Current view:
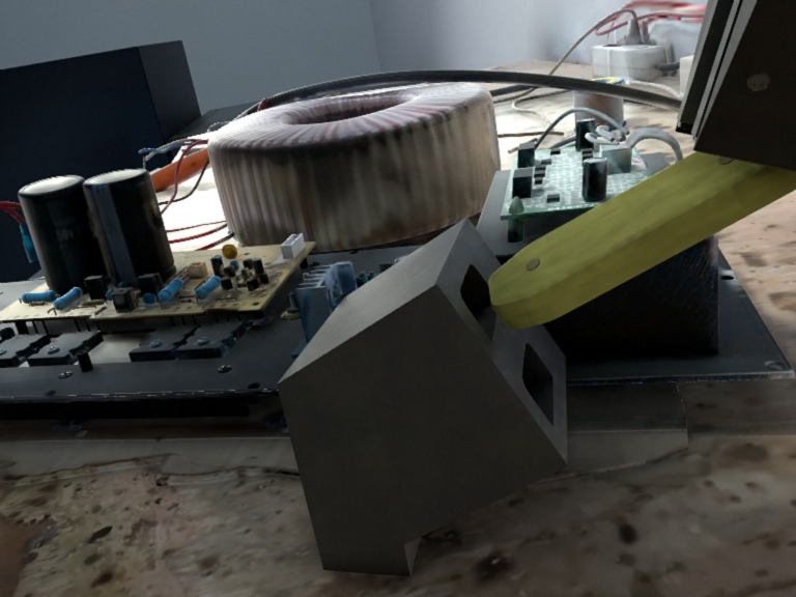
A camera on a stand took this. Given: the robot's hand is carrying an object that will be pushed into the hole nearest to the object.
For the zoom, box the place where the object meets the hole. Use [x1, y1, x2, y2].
[310, 40, 730, 460]
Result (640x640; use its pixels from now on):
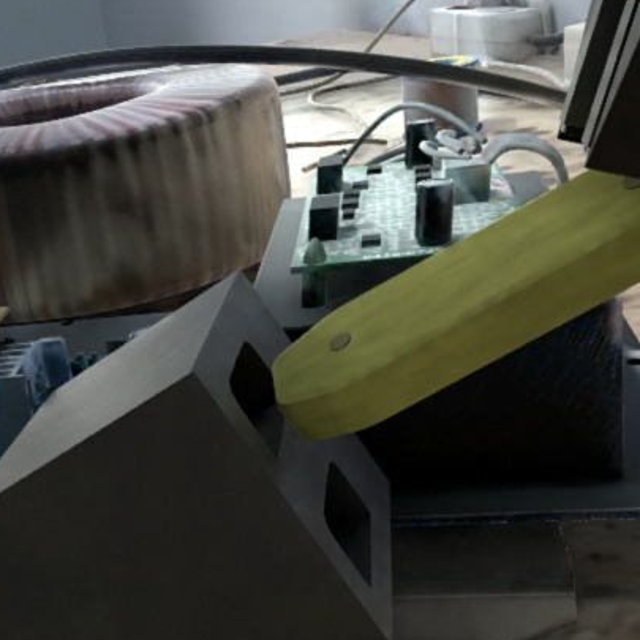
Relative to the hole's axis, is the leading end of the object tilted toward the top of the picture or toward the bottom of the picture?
up
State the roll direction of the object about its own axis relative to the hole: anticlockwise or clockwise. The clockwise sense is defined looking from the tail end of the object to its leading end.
anticlockwise
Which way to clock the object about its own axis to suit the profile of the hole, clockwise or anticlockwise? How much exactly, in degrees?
clockwise, 19 degrees
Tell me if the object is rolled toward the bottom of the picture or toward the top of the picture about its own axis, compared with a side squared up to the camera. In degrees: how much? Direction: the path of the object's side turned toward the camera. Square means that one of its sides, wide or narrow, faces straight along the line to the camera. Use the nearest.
down, 35 degrees
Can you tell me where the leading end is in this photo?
[283, 401]
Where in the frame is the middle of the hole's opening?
[260, 393]
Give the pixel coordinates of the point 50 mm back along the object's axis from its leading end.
[581, 243]
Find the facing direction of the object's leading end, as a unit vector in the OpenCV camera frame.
[-0.81, 0.46, 0.35]
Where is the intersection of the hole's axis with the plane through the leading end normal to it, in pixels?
[274, 384]
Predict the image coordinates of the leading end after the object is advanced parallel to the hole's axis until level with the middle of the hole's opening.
[268, 410]
